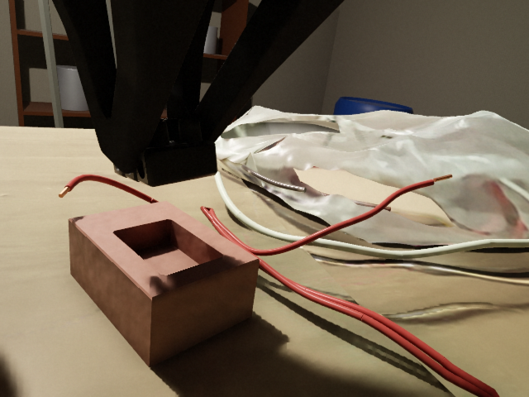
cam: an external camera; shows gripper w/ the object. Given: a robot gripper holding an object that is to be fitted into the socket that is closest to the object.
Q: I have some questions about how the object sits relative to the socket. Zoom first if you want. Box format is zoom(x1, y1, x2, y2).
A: zoom(20, 120, 280, 380)
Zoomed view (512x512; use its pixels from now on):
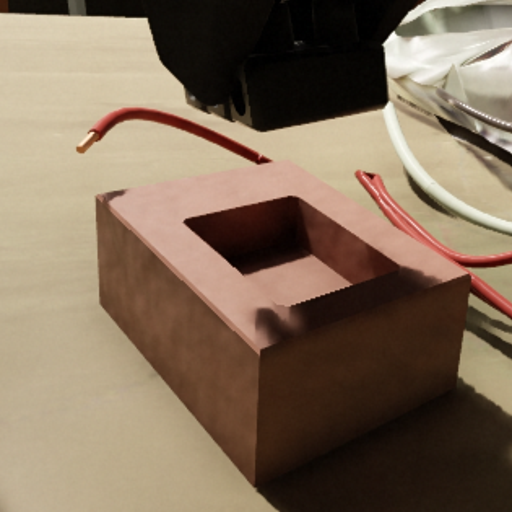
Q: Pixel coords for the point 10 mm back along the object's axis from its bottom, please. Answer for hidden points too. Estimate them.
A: (275, 44)
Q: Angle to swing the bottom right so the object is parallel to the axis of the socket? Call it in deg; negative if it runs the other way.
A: -10
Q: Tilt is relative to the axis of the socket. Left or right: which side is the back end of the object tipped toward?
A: Left
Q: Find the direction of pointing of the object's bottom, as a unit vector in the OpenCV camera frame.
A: [0.07, 0.97, 0.24]
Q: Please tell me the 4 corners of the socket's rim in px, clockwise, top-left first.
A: (179, 219), (295, 194), (404, 268), (281, 308)
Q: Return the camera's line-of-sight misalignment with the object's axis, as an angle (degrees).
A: 81°
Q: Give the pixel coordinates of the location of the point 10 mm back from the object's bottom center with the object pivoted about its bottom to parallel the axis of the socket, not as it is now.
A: (287, 45)
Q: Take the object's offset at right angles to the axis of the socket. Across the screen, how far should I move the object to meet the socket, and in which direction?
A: 1.8 mm to the right
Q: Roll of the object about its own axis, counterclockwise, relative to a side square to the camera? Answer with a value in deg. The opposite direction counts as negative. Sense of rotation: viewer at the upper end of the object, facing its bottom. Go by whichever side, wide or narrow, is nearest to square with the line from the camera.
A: 22
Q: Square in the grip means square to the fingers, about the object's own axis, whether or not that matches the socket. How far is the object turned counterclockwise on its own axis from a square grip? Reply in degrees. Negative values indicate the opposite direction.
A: -10
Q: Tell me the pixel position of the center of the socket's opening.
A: (289, 243)
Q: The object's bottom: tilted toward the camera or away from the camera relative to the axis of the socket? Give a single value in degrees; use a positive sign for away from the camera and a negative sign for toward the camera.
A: -9
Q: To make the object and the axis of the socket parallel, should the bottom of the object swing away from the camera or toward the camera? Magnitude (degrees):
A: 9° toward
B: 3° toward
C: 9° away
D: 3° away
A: C
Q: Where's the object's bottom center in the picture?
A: (284, 109)
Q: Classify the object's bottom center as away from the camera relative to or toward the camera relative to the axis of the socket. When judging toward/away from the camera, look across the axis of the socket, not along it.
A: Toward
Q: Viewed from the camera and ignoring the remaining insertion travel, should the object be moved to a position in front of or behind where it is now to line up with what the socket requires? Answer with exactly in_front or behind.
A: behind
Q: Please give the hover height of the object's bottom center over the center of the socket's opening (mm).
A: 24.7 mm
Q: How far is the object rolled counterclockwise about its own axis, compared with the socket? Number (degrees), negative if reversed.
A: -8
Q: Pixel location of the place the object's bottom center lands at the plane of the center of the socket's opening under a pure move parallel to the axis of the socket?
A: (277, 250)
